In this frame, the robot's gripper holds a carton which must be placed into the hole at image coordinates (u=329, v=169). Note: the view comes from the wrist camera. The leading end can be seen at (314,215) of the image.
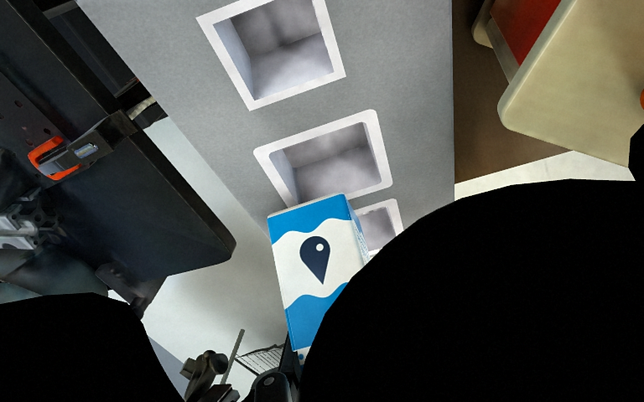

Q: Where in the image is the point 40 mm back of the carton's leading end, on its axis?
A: (333,290)

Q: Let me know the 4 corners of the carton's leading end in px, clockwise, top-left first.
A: (265,214), (341,188), (357,216), (292,237)

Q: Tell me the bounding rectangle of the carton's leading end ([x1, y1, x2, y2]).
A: [265, 188, 357, 237]

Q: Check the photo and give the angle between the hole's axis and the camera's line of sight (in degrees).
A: 49°

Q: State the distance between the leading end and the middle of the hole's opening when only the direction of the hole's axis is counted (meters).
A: 0.006 m

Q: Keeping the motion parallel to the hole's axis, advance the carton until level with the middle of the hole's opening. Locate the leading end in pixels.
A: (312,205)

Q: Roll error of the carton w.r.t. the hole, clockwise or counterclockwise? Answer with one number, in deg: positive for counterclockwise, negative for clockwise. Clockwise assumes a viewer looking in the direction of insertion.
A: +2

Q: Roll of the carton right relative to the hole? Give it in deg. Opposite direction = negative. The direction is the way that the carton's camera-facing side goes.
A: -2

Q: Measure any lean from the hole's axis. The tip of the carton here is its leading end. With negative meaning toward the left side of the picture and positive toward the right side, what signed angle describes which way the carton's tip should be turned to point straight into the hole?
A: +2°

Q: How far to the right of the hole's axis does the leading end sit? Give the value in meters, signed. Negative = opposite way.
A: -0.012

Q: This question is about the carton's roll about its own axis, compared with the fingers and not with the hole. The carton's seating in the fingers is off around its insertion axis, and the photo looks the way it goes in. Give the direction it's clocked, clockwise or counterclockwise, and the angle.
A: counterclockwise, 2°

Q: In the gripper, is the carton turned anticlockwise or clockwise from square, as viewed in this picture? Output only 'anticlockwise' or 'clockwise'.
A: anticlockwise

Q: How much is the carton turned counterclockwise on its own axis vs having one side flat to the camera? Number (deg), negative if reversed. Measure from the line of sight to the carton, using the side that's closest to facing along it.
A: +11

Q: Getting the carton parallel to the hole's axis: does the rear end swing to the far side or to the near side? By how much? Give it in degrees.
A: near side, 11°

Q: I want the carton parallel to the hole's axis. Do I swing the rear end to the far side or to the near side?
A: near side

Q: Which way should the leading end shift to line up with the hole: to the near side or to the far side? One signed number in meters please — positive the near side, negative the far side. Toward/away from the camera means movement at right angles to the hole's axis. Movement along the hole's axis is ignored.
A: +0.025

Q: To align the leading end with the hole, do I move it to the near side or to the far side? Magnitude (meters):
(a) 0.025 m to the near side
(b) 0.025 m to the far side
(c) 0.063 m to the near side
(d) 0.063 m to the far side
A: a
